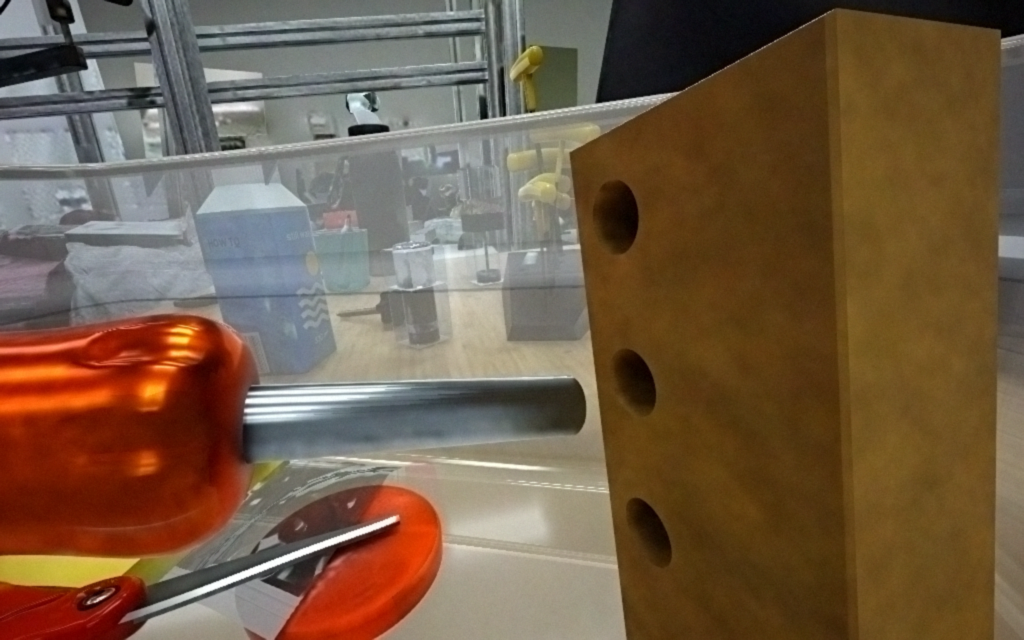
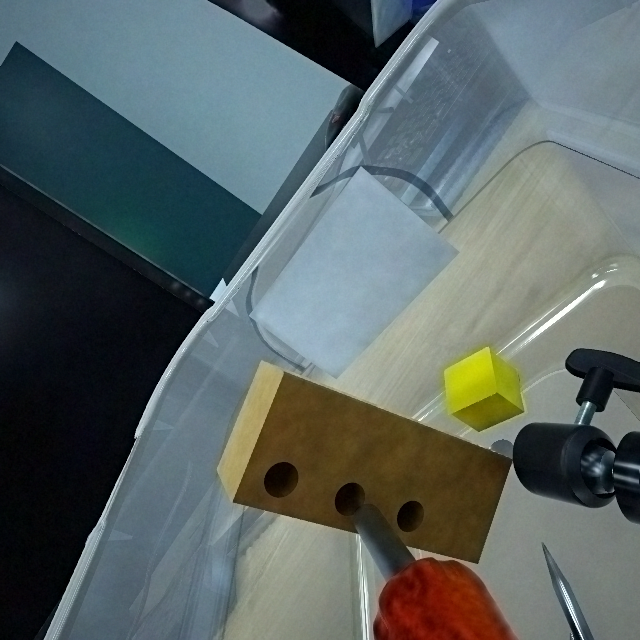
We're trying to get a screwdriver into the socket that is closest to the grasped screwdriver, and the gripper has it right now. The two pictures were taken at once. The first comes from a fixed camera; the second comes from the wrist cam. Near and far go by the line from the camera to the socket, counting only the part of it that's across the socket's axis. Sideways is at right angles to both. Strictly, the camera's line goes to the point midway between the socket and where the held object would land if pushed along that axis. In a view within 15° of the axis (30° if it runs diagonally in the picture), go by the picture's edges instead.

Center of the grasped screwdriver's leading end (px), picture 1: (572, 404)
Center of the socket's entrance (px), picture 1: (631, 382)
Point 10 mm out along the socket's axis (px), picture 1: (584, 396)
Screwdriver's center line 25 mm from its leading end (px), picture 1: (427, 413)
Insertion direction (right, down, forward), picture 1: [0.91, -0.18, 0.38]
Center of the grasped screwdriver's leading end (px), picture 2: (366, 517)
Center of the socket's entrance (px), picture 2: (350, 499)
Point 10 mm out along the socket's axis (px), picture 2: (362, 510)
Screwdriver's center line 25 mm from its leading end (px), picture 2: (390, 554)
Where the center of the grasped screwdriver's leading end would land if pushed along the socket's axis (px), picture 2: (351, 503)
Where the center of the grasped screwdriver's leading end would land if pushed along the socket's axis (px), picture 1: (627, 388)

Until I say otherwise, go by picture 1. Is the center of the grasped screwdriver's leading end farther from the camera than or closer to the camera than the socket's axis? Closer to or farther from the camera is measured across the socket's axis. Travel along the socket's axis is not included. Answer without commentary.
Farther

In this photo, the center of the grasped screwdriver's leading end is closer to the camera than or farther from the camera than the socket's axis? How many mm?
1.7 mm farther

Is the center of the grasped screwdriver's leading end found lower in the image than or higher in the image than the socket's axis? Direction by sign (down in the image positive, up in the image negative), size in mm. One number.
0.8

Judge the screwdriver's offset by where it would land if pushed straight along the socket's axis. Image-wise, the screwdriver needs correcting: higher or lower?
Higher

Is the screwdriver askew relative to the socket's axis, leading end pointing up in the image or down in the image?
Down

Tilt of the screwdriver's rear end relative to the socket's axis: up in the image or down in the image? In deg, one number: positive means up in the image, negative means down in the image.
11.3
